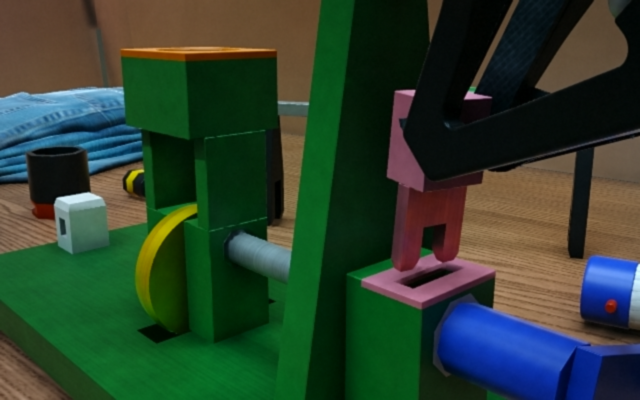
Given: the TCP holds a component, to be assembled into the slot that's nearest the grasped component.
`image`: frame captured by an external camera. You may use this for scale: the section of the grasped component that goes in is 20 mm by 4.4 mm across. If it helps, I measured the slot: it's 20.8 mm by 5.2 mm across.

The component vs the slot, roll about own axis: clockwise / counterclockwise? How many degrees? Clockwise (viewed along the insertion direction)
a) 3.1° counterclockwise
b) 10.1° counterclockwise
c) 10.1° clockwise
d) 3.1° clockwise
c
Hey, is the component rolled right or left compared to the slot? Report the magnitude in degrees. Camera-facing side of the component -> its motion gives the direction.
10.1° left
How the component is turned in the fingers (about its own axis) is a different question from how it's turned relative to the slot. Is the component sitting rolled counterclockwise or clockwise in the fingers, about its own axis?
clockwise
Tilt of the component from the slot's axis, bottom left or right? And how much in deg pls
3.9° left
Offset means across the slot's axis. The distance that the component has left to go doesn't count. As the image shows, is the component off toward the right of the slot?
No
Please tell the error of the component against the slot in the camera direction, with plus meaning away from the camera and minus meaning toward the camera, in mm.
-1.5 mm
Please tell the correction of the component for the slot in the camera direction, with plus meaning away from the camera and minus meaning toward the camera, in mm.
+1.5 mm
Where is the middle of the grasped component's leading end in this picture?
(424, 264)
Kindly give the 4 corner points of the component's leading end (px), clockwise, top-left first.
(391, 268), (446, 256), (456, 261), (400, 273)
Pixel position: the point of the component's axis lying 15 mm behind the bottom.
(430, 210)
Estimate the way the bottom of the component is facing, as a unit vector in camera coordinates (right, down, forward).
[-0.06, 0.95, 0.31]
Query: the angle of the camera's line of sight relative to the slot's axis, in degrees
69.2
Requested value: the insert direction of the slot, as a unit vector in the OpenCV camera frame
[0.00, 0.97, 0.26]
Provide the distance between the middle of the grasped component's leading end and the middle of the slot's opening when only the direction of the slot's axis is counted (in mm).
3.2
